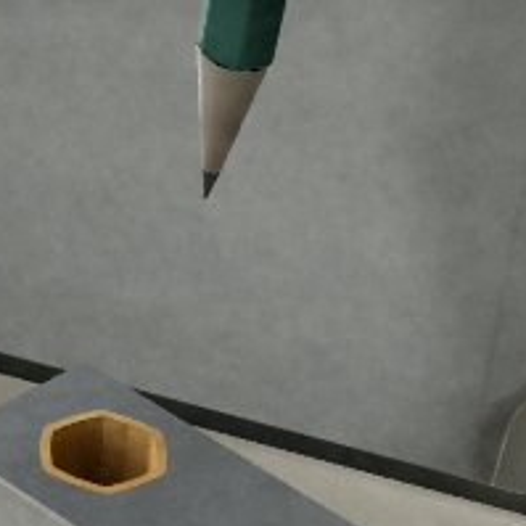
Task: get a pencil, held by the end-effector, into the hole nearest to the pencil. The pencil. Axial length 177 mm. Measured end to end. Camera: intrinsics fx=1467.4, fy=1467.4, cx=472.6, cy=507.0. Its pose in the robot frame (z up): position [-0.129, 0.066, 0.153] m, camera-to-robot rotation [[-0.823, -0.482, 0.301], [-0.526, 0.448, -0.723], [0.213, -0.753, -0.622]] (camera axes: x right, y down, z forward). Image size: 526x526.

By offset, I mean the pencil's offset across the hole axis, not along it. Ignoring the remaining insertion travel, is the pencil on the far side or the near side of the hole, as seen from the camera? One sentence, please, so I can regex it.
It is on the far side.
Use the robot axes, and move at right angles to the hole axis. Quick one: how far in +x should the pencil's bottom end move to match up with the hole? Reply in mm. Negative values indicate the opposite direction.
+4.9
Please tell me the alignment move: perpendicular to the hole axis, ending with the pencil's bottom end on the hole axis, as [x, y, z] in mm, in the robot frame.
[4.9, 6.9, 0.0]
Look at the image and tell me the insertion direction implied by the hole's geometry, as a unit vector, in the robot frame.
[0.00, 0.00, -1.00]
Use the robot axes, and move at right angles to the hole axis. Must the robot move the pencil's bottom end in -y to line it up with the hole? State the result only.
no
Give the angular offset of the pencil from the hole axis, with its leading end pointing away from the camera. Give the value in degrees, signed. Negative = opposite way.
+11
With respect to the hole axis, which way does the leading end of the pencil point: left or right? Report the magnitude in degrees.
left, 3°
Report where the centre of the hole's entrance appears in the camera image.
[103, 450]
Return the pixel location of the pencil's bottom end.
[205, 197]
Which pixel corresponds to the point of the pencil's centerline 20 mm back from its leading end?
[238, 30]
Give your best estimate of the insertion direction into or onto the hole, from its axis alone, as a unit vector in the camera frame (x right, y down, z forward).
[-0.21, 0.75, 0.62]
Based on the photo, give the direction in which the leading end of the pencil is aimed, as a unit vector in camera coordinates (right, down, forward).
[-0.29, 0.61, 0.74]
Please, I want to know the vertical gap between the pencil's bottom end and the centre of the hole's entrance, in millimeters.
32.2 mm
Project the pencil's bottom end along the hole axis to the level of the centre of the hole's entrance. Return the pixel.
[177, 445]
